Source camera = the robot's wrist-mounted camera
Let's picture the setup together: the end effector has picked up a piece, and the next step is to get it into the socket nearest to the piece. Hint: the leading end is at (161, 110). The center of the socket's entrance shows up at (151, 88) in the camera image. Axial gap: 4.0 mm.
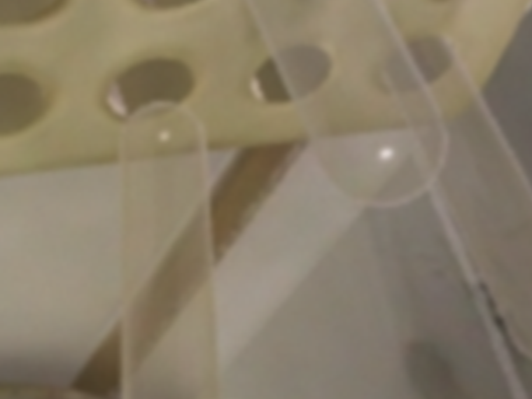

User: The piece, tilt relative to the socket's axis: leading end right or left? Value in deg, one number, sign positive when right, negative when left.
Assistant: 14
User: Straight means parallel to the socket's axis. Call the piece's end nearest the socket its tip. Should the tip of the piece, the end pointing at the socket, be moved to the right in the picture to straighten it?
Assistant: No
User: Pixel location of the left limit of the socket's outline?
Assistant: (109, 104)
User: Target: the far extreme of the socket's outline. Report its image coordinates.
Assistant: (161, 114)
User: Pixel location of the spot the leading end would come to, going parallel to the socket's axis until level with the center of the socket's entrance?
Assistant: (154, 89)
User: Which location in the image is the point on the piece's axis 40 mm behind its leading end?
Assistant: (170, 382)
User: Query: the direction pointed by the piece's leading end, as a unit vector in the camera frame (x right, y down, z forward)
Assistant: [-0.01, -0.85, 0.52]
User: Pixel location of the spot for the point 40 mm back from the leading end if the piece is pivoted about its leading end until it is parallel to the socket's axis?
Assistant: (253, 368)
